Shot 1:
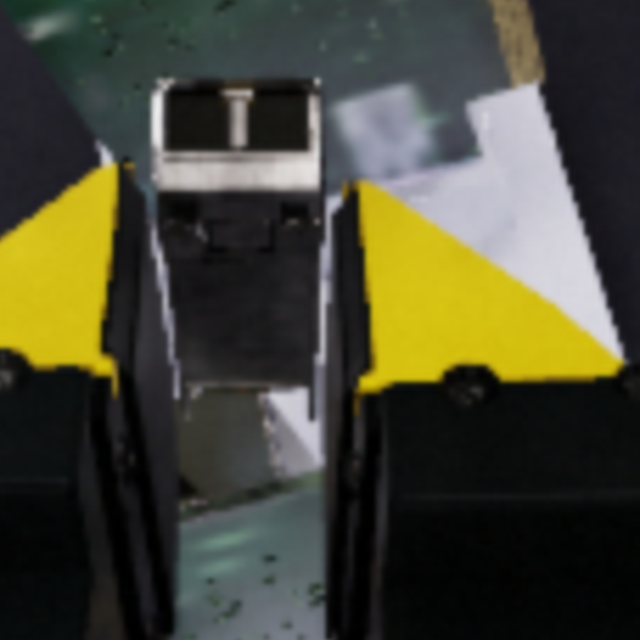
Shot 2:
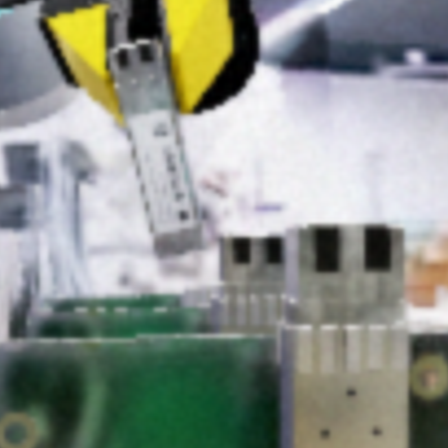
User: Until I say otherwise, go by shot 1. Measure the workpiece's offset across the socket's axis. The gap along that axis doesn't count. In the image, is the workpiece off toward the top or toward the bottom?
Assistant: Top
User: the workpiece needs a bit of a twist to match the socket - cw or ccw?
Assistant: ccw
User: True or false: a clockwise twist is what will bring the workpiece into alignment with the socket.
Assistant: False
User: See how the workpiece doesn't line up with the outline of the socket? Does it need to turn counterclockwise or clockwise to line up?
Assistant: counterclockwise
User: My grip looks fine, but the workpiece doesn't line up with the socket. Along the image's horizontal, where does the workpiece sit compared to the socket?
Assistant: To the right of it.
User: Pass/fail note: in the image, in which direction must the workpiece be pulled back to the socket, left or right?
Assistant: Left
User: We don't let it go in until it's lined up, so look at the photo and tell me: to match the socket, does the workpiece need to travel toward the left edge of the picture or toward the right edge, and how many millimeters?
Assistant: Toward the left edge, 7 mm
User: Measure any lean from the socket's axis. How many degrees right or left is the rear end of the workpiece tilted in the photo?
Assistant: 11° right.
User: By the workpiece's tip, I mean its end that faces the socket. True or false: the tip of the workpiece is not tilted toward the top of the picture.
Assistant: True
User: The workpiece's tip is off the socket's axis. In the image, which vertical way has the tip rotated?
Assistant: Down
